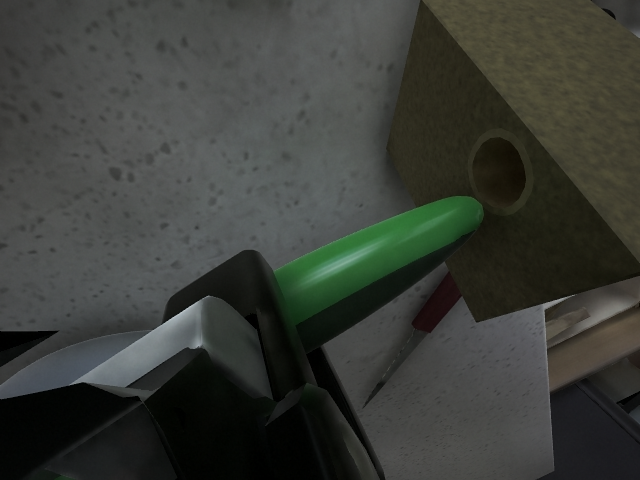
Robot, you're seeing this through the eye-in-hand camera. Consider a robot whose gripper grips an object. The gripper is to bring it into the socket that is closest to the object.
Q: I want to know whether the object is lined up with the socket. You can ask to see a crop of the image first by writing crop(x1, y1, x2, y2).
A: crop(240, 10, 620, 390)
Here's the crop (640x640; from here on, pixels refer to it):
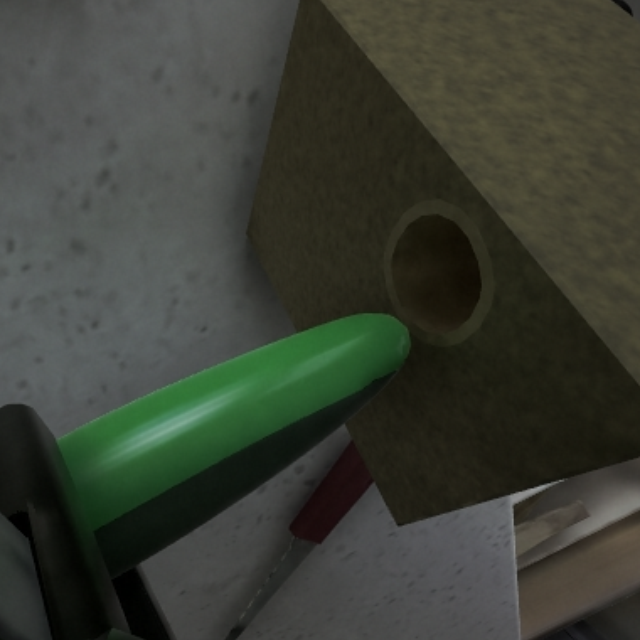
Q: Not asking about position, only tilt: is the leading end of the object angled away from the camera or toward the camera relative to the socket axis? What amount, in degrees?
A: 0°
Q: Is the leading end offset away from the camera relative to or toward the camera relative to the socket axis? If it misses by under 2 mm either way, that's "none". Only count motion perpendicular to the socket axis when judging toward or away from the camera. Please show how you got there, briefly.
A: Leading end at (400, 328), socket at (431, 276)
Gap along the axis ≈ 3.2 mm
Pushed straight in, it lands at (421, 322)
Its miss has a component of 22.7 px away from the camera
Scale that way ≈ 5.14 px/mm
Offset = 22.7 / 5.14 = 4.4 mm
So: away
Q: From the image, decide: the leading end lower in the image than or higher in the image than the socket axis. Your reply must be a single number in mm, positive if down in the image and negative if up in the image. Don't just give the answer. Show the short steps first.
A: Leading end at (400, 328), socket at (431, 276)
Gap along the axis ≈ 3.2 mm
Pushed straight in, it lands at (421, 322)
Its miss has a component of 41.3 px down in the image
Scale that way ≈ 7.18 px/mm
Offset = 41.3 / 7.18 = 5.8 mm
So: 5.8
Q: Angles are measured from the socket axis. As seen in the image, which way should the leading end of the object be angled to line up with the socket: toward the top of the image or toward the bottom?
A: bottom
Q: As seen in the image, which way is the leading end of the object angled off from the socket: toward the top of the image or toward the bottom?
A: top
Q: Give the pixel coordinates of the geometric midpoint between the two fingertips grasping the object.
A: (16, 517)
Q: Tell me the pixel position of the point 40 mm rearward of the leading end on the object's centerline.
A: (158, 467)
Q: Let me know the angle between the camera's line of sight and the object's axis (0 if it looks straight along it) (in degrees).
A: 57°
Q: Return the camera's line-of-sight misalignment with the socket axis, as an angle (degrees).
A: 52°
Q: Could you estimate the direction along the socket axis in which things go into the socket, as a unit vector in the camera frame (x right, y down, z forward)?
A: [0.96, -0.28, 0.07]
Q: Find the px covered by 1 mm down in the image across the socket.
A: 7.4
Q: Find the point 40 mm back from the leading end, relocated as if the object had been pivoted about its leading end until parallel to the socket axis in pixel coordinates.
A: (133, 408)
